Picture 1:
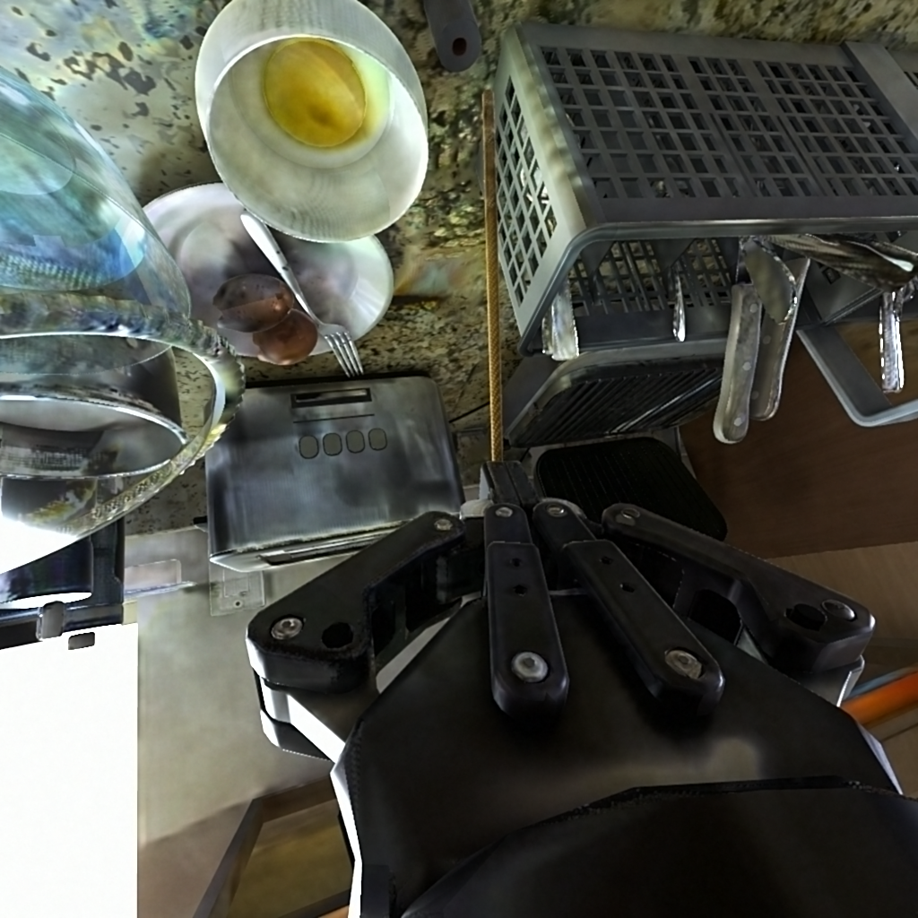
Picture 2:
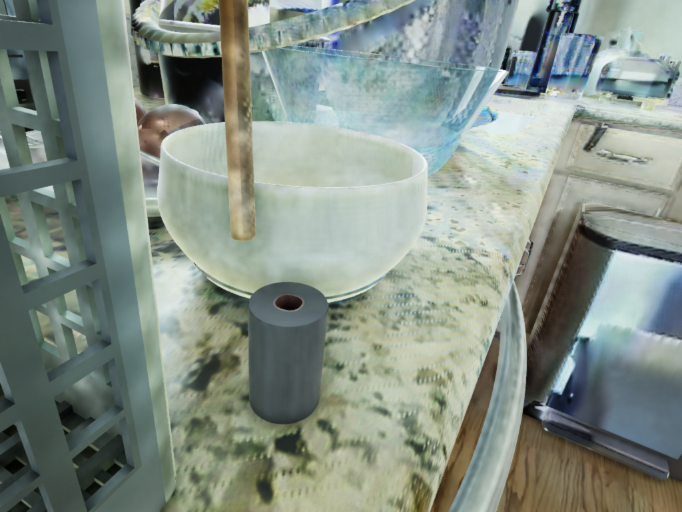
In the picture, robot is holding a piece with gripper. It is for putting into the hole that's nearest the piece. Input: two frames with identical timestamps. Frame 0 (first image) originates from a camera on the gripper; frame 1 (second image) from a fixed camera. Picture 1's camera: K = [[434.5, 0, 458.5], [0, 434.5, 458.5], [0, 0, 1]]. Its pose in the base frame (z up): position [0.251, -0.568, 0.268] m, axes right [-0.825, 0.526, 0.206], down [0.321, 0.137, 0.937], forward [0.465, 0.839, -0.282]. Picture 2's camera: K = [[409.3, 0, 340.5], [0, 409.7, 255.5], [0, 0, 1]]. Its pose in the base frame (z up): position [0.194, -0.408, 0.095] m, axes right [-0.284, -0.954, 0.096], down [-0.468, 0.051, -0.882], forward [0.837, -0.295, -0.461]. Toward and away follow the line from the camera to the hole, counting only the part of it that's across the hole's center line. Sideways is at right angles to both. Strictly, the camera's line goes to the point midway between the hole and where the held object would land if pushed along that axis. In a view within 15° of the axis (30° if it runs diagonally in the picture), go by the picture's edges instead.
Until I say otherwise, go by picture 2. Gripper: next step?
Tilt the piece's tail end 2° to the right and 13° toward the viewer, pivoting on its leading end. Move the piece 11.0 mm to the right and 5.3 mm away from the viewer. Then push it straight in.
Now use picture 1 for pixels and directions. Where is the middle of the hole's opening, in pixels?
(459, 46)
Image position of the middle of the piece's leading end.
(488, 93)
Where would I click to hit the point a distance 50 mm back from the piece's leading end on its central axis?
(490, 188)
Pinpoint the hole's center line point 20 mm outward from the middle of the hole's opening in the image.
(468, 76)
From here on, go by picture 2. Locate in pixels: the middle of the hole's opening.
(288, 302)
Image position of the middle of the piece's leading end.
(243, 239)
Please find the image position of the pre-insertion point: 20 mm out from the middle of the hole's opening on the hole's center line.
(291, 233)
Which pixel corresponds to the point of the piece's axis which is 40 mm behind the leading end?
(235, 42)
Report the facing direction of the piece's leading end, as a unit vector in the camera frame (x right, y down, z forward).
[-0.02, 0.97, 0.25]
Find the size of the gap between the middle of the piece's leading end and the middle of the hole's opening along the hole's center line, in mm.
20.7 mm
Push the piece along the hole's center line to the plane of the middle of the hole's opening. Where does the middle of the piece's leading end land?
(244, 314)
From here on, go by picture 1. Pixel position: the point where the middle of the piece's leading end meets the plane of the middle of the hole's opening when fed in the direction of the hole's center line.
(478, 63)
